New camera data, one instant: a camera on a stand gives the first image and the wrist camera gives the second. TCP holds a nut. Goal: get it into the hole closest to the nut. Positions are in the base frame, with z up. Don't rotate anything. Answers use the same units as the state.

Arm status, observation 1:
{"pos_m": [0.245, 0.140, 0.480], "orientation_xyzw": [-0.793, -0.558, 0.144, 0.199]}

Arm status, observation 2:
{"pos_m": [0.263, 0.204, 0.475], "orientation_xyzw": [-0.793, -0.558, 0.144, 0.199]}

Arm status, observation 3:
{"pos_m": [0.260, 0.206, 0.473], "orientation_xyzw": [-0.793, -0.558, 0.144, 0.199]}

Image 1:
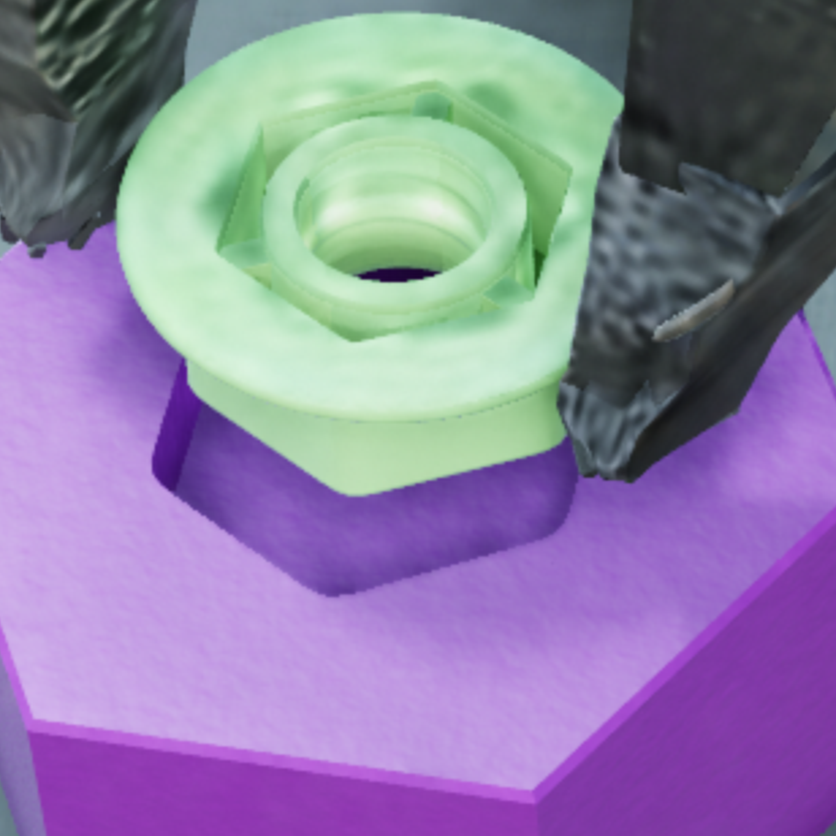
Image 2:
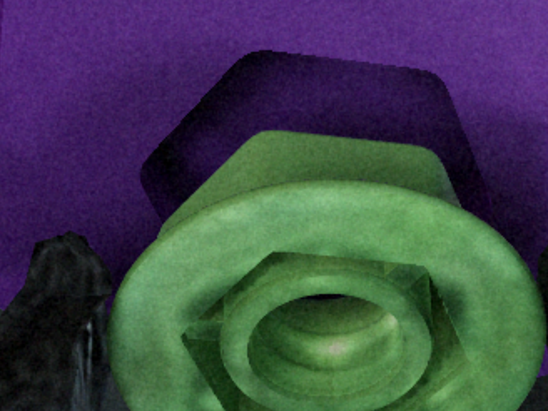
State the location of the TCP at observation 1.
[0.245, 0.140, 0.480]
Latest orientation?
[-0.793, -0.558, 0.144, 0.199]
